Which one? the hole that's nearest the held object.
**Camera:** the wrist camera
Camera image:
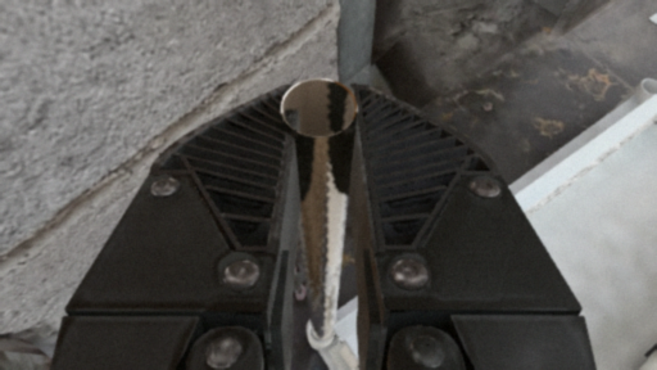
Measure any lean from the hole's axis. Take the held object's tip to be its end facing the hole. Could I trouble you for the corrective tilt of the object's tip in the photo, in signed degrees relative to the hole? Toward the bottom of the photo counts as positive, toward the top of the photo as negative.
-3°
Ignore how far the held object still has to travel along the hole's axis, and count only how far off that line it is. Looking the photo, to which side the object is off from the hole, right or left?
Right
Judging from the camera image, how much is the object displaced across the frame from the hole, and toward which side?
2 mm toward the right
